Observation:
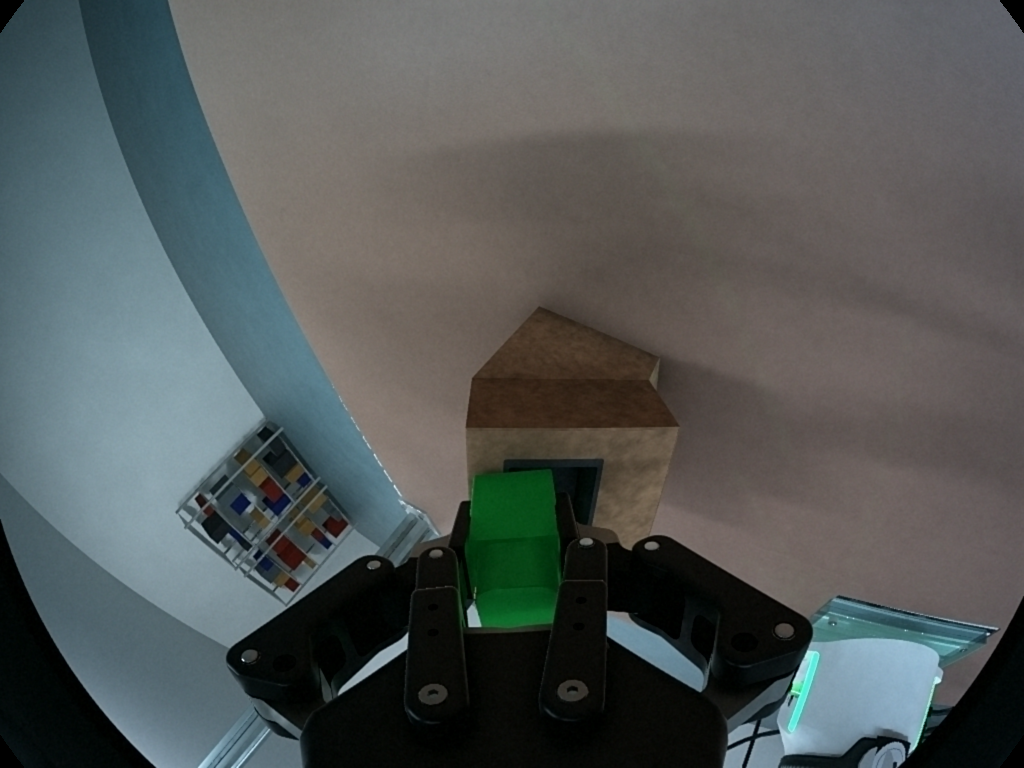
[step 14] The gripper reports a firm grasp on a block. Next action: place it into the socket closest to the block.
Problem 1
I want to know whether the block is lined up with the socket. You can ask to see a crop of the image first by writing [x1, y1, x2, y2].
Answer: [380, 420, 640, 680]
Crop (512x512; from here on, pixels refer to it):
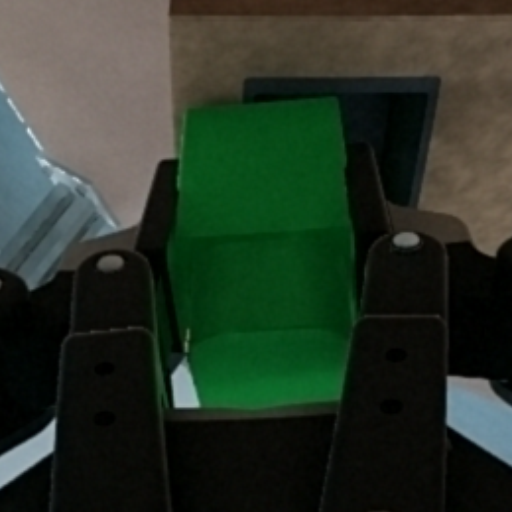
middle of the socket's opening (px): [330, 209]
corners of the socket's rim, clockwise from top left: [253, 93], [429, 91], [390, 297], [248, 301]
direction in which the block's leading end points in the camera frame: [-0.01, -0.43, 0.90]
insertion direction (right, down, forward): [-0.03, -0.45, 0.89]
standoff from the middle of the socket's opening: 2 mm
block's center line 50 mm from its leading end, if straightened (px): [282, 397]

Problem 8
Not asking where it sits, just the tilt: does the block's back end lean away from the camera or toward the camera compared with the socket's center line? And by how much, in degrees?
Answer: toward, 1°

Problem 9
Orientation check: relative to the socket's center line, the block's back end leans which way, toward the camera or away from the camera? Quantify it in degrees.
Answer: toward, 1°

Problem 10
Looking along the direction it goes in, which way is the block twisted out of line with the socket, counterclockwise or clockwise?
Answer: It's twisted 6° counterclockwise out of line.

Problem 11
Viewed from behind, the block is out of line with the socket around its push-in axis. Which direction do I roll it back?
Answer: Clockwise

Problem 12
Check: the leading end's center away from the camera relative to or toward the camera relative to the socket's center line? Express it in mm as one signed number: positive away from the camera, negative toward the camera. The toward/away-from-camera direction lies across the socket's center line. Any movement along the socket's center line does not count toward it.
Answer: -3

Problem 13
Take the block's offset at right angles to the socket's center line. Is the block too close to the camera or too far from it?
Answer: Too close

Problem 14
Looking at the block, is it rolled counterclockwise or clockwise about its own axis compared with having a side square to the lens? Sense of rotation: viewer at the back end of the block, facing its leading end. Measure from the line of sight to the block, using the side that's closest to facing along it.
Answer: counterclockwise
